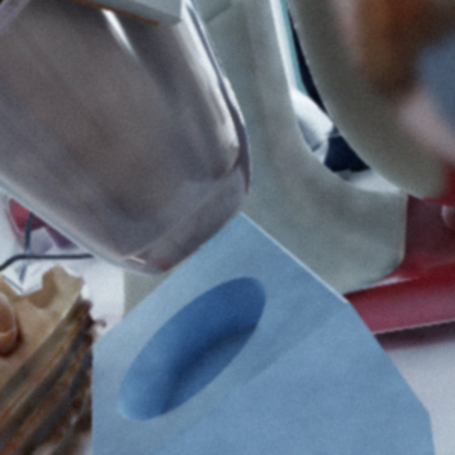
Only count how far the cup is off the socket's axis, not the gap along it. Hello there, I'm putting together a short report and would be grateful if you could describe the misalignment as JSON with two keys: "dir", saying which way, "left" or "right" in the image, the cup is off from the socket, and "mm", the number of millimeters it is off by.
{"dir": "right", "mm": 24.0}
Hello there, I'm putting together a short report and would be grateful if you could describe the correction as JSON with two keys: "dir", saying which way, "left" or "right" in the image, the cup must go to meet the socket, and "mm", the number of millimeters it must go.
{"dir": "left", "mm": 24.0}
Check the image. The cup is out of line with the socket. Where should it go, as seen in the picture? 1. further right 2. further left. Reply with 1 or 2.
2
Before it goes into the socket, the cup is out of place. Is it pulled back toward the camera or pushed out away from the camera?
Pushed out
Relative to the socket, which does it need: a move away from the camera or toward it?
toward
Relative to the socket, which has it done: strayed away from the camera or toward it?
away
